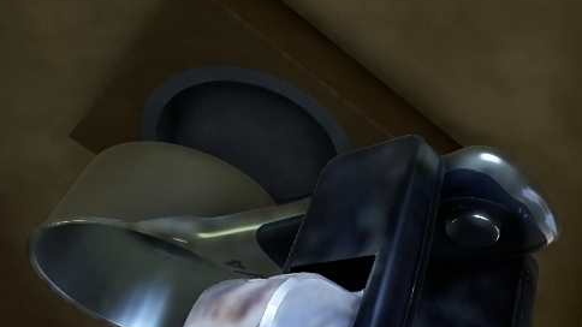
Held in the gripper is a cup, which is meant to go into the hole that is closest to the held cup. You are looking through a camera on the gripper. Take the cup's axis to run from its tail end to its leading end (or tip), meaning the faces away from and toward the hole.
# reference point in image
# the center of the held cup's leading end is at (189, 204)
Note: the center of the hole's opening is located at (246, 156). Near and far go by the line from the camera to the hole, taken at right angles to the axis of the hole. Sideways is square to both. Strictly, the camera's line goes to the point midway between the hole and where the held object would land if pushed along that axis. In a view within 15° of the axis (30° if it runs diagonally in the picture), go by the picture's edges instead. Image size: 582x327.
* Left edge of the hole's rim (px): (158, 116)
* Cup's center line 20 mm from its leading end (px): (158, 273)
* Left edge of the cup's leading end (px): (92, 165)
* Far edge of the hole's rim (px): (220, 210)
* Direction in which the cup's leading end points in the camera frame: [0.20, -0.69, 0.70]
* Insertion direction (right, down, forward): [0.18, -0.59, 0.79]
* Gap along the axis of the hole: 27.1 mm
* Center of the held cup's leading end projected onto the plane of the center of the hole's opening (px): (224, 137)
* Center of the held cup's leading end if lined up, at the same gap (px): (215, 225)
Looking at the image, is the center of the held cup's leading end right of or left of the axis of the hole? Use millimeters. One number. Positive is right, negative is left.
-8.6
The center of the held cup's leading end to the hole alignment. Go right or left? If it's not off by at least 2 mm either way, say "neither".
Right
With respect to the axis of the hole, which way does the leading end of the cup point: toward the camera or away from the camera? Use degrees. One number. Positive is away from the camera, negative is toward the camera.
-8
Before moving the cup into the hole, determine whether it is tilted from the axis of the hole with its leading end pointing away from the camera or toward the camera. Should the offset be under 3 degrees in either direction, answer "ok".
Toward
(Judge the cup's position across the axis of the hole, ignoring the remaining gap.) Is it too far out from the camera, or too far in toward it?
Too far in toward the camera, 3.7 mm.
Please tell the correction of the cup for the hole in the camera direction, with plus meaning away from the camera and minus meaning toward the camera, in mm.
+3.7 mm
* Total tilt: 8 degrees
